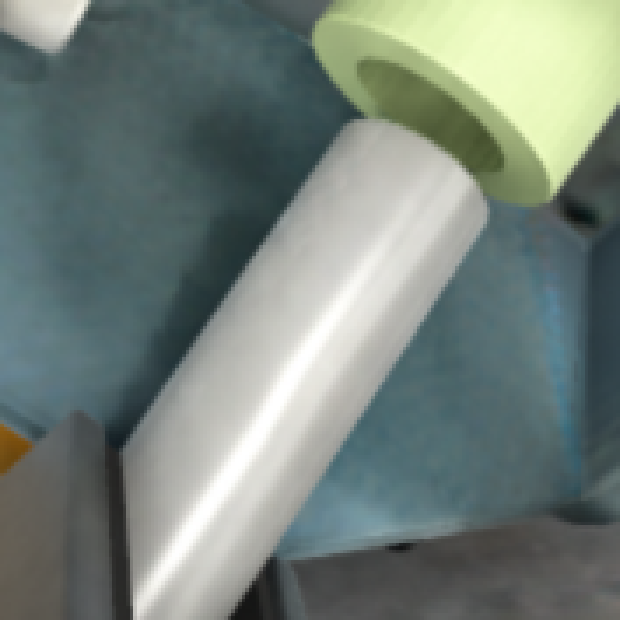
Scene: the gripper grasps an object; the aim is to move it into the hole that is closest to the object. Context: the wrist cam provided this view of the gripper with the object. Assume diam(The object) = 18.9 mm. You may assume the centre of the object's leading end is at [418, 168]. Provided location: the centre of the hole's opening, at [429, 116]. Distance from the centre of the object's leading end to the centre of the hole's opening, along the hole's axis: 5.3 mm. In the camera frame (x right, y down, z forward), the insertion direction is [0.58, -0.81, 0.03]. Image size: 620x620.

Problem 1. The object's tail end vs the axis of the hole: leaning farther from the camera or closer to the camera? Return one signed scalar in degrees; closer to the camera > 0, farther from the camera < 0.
6
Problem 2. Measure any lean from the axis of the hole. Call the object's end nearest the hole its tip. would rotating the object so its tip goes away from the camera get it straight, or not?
no
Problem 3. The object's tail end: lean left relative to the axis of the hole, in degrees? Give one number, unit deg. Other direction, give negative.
-2
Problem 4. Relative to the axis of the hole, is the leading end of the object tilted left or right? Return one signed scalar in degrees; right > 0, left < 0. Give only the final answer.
-2
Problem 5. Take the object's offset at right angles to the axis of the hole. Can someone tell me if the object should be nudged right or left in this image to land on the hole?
It should be nudged left.
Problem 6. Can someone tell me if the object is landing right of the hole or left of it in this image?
It's landing right of it.
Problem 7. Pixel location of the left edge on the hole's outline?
[356, 63]
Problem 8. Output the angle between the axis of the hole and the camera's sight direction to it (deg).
72°
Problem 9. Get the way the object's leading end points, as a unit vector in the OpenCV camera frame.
[0.54, -0.83, 0.13]
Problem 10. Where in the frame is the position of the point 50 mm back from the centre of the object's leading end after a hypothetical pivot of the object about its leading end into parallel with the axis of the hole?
[152, 535]
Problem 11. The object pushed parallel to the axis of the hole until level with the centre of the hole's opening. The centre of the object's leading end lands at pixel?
[445, 132]
